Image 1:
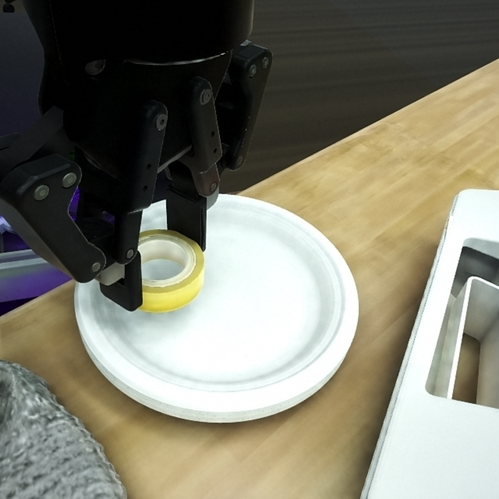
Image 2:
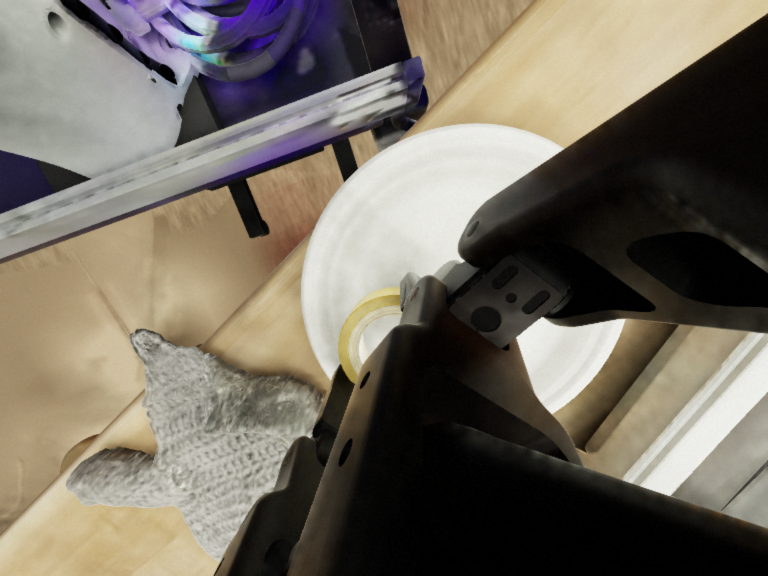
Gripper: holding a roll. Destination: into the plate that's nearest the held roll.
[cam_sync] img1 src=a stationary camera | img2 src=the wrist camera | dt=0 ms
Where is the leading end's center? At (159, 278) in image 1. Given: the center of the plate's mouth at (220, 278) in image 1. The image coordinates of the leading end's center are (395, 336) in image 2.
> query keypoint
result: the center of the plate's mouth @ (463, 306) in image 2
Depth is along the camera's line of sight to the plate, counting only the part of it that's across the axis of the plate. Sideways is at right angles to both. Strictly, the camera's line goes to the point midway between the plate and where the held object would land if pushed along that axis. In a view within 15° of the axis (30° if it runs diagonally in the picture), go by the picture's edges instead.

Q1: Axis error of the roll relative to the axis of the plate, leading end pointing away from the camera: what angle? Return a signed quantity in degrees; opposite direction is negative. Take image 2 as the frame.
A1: 1

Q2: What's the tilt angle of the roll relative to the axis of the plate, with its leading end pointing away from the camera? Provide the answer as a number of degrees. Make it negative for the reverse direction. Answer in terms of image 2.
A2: 1

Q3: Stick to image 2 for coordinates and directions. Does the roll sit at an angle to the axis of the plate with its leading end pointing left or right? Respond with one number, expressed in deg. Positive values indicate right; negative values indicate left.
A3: 0

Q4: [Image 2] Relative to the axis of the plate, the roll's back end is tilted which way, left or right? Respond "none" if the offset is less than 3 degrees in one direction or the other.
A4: none

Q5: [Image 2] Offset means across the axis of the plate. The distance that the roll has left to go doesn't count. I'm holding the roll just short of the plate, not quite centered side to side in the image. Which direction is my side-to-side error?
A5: Leftward.

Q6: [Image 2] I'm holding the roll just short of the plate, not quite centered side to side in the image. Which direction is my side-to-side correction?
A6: Rightward.

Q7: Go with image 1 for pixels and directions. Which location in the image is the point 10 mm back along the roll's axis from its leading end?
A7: (159, 265)

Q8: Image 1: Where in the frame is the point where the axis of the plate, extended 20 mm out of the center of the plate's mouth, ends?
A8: (223, 252)

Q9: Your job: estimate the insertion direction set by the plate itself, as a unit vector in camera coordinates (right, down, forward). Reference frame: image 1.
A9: [-0.10, 0.71, 0.70]

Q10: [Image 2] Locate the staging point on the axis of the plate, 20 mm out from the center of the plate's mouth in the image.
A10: (477, 321)

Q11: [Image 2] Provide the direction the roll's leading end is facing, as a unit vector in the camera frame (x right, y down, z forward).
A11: [0.04, -0.22, 0.98]

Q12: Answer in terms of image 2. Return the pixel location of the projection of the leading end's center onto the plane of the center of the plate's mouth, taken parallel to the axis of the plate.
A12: (395, 328)

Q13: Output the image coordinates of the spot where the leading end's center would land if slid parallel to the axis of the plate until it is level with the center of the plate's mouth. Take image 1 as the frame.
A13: (160, 290)

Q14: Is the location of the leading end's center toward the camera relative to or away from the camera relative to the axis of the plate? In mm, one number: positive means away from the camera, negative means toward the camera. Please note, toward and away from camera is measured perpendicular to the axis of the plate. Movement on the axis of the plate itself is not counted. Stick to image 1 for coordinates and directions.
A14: -9.6

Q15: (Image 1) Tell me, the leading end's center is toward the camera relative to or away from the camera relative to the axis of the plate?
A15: Toward
